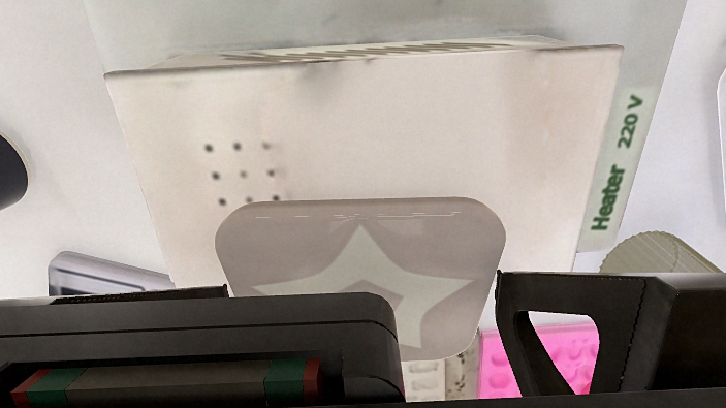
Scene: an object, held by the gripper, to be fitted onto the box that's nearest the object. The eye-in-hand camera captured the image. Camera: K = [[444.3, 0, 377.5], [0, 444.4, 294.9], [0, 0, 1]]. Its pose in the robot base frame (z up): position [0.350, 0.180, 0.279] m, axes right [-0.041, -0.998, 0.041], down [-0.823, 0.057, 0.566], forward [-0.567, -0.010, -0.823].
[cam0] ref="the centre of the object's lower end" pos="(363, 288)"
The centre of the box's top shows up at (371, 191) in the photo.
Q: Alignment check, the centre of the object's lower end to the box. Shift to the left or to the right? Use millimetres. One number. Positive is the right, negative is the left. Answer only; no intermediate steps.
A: +4.2
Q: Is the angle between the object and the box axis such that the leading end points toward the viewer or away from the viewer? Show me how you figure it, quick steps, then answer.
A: Leading end at (363, 288)
10 mm back along its center line: (364, 314)
If it were straight, that would be at (363, 306)
The difference has a component of 8.4 px away from the viewer
At about 2.68 px/mm, that's 8.4 / 2.68 = 3.1 mm
Its back end leans asin(3.1 / 10) = 18° that way, so its leading end points toward the viewer
Final answer: Toward
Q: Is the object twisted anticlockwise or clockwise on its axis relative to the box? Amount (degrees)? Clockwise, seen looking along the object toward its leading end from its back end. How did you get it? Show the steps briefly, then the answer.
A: Across its leading end, its midline runs from (243, 291) to (482, 284)
Matched to the box, that would run from (244, 294) to (482, 282)
So it's rolled about 2° clockwise
Final answer: Clockwise, 2°
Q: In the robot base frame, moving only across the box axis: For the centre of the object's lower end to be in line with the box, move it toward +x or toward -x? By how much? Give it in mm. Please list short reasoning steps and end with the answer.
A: Move to the right ≈ 4.2 mm, along [-0.01, -1.00, 0.00]
Move away from the viewer ≈ -20.5 mm, along [-1.00, 0.01, 0.00]
x: 4.2 × -0.01 + -20.5 × -1.0 = 20.5 mm
Final answer: +x, 20.5 mm
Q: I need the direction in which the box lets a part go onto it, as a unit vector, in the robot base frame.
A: [0.00, 0.00, -1.00]
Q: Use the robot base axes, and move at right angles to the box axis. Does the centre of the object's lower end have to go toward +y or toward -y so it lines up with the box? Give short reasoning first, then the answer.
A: Move to the right ≈ 4.2 mm, along [-0.01, -1.00, 0.00]
Move away from the viewer ≈ -20.5 mm, along [-1.00, 0.01, 0.00]
y: 4.2 × -1.0 + -20.5 × 0.01 = -4.4 mm
Final answer: -y
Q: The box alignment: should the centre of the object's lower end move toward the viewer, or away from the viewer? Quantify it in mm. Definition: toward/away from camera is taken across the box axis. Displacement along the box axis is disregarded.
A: Toward, 20.5 mm
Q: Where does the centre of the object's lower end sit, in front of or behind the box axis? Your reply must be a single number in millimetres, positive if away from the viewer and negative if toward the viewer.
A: +20.5
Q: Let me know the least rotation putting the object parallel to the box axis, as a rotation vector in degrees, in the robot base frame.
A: [1, 18, 0]
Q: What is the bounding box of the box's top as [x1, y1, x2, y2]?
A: [97, 44, 628, 300]
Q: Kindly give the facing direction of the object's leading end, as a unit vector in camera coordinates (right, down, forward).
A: [-0.04, -0.80, 0.60]
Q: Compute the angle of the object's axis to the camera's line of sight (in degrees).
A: 52°
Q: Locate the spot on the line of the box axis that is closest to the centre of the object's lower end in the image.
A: (374, 229)
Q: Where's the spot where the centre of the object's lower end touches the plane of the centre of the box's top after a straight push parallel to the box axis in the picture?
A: (362, 244)
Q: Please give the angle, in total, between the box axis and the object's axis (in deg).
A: 18°
